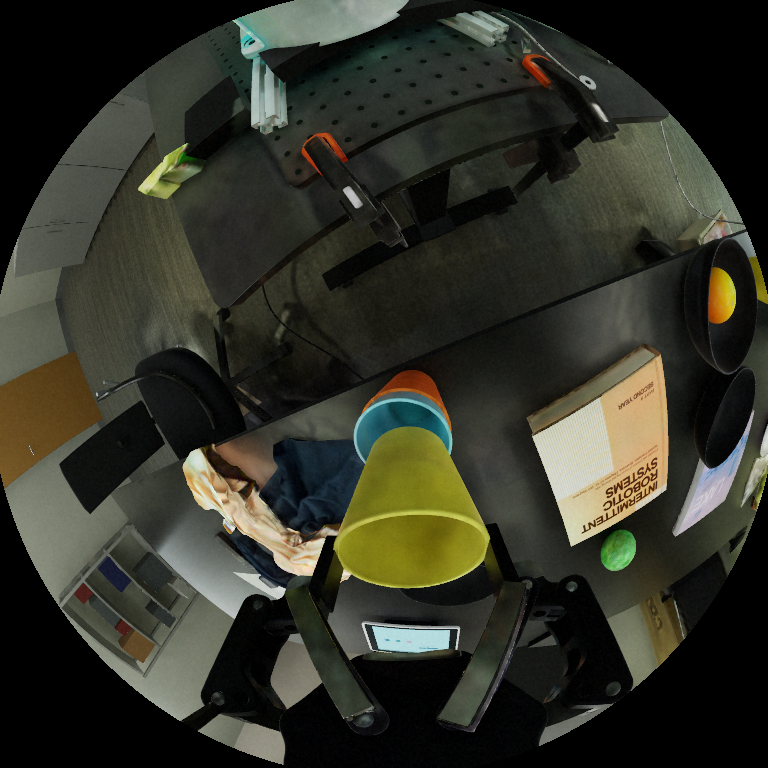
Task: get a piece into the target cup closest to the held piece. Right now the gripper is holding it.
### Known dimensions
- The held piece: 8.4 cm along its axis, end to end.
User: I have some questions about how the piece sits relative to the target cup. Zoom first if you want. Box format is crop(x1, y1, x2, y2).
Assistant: crop(270, 370, 540, 640)
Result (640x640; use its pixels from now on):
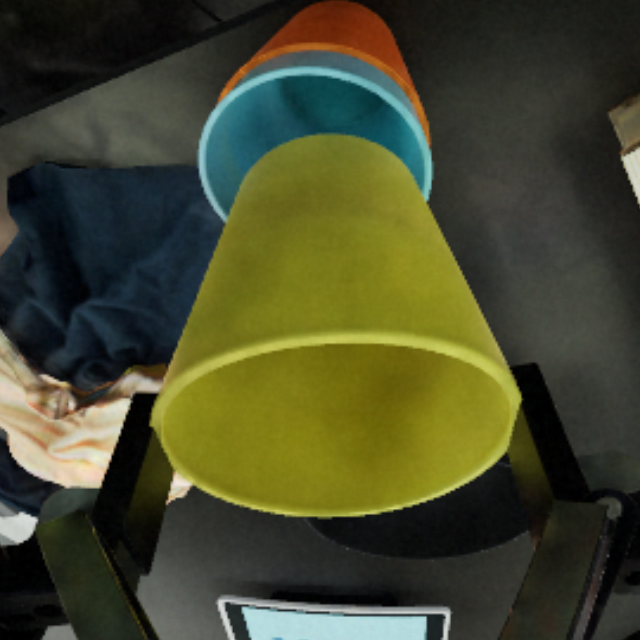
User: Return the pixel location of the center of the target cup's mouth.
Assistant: (312, 175)
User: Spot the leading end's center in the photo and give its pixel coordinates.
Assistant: (327, 207)
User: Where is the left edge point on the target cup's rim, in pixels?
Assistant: (204, 153)
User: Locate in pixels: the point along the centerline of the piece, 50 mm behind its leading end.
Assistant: (333, 331)
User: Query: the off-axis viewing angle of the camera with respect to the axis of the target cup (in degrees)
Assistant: 34°
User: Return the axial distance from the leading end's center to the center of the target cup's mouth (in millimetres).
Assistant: 17.3 mm
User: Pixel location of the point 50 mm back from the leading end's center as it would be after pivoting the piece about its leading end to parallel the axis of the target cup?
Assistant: (306, 325)
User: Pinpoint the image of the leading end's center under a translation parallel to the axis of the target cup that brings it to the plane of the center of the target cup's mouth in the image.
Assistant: (333, 176)
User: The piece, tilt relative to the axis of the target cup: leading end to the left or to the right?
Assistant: left
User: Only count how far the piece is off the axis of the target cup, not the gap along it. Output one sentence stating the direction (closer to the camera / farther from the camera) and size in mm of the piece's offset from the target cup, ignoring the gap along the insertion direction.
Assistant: The piece is 1.5 mm closer to the camera.
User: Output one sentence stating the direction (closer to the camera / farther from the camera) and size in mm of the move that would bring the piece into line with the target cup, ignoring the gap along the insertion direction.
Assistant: Move it 1.5 mm farther from the camera.
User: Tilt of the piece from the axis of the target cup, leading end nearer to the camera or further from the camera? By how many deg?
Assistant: nearer, 1°
